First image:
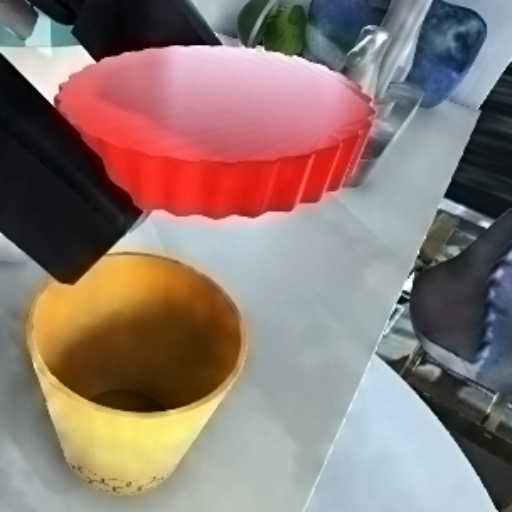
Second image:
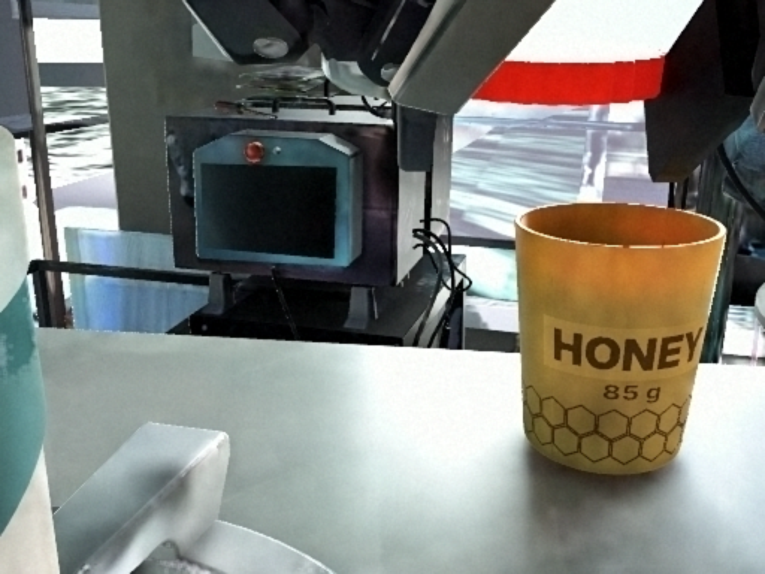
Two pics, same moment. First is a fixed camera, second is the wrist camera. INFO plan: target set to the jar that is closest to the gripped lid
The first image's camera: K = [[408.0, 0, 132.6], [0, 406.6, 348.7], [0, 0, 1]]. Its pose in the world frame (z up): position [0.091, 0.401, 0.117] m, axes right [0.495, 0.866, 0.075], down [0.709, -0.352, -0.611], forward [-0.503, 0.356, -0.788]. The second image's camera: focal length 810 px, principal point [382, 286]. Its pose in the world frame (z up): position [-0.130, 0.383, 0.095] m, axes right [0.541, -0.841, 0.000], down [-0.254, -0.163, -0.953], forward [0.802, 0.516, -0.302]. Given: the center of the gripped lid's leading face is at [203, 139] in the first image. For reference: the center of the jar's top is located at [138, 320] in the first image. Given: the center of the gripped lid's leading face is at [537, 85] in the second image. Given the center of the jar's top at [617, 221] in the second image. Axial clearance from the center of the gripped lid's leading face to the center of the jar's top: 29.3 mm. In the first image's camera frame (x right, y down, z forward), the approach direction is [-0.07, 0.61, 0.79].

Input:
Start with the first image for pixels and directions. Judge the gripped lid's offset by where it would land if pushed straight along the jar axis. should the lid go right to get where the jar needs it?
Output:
no

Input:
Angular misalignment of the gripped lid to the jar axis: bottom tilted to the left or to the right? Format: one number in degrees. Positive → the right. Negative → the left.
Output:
5

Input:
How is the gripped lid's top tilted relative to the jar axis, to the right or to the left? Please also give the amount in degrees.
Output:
Left, 5°

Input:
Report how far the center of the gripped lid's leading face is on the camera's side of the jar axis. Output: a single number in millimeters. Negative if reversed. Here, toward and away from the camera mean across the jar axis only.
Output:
-18.3

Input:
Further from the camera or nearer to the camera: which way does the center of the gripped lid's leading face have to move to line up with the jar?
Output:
Nearer

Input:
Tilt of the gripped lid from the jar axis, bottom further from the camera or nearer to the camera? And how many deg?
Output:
Nearer, 1°

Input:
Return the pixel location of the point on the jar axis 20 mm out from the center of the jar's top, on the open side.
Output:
[148, 240]

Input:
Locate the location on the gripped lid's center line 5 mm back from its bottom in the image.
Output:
[207, 108]

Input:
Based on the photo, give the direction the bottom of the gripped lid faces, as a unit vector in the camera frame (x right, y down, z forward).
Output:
[0.01, 0.64, 0.77]

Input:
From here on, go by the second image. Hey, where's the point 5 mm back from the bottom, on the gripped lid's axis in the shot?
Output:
[539, 60]

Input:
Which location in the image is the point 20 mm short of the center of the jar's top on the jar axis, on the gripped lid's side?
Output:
[625, 129]

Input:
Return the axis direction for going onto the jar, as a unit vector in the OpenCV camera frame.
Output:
[0.00, 0.95, 0.30]

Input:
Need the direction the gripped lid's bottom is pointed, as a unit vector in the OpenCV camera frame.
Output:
[-0.01, 0.92, 0.38]

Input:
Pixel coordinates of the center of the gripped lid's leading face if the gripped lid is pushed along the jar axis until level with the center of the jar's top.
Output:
[529, 221]

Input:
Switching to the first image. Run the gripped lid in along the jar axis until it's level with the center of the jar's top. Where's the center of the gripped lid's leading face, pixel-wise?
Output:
[177, 268]
